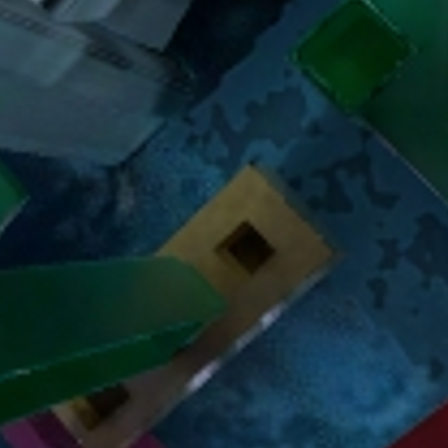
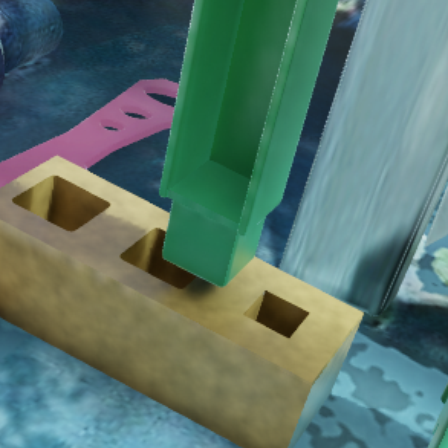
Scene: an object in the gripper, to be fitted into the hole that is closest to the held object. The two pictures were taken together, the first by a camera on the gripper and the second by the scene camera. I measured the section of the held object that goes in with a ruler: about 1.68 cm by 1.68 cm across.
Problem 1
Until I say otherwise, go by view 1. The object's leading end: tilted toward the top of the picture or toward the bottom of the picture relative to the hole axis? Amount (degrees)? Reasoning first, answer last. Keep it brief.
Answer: Leading end at [188, 303]
50 mm back along its center line: [126, 317]
If it were straight, that would be at [128, 314]
The difference has a component of 2.6 px toward the bottom of the picture
At about 4.32 px/mm, that's 2.6 / 4.32 = 0.6 mm
Its back end leans asin(0.6 / 50) = 1° that way, so its leading end points toward the top of the picture
Answer: Up, 1°
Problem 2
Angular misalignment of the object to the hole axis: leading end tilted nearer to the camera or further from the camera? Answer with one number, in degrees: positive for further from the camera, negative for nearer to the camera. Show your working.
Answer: Leading end at [188, 303]
50 mm back along its center line: [126, 317]
If it were straight, that would be at [128, 314]
The difference has a component of 2.2 px further from the camera
At about 4.1 px/mm, that's 2.2 / 4.1 = 0.5 mm
Its back end leans asin(0.5 / 50) = 1° that way, so its leading end points nearer to the camera
Answer: -1
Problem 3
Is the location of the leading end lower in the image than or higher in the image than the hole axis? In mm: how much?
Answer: Higher, 4.3 mm
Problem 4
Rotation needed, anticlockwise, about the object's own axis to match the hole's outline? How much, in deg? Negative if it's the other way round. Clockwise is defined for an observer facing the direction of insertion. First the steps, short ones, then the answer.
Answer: Across its leading end, its midline runs from [167, 280] to [208, 326]
Matched to the hole, that would run from [167, 280] to [208, 326]
So it's rolled about 0°
Answer: 0
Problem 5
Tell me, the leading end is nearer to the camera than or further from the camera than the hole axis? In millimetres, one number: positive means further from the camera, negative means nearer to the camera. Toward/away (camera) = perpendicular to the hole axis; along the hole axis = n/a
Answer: -9.3
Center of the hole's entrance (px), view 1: [165, 324]
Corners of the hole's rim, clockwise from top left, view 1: [123, 321], [167, 279], [208, 327], [163, 367]
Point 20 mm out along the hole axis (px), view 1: [142, 329]
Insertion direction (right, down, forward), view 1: [0.47, -0.05, 0.88]
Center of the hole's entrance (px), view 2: [168, 257]
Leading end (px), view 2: [208, 259]
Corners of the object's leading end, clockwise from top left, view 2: [158, 259], [194, 228], [255, 258], [222, 291]
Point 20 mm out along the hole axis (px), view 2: [184, 187]
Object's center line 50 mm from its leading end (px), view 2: [255, 61]
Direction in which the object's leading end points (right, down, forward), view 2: [-0.29, 0.72, 0.63]
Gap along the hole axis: 5.8 mm
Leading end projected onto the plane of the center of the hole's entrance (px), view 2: [203, 278]
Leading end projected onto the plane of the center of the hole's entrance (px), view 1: [193, 302]
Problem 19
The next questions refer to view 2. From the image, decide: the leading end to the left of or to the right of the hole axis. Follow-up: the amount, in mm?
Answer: Right, 9.1 mm
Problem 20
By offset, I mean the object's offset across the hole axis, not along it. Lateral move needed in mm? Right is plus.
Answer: -9.1 mm
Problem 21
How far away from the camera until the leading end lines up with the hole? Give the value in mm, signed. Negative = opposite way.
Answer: 4.6
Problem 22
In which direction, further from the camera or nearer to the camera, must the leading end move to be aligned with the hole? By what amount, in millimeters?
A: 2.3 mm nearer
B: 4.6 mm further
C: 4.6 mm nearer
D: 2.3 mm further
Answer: B
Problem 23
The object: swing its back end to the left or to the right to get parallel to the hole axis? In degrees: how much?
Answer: Right, 1°
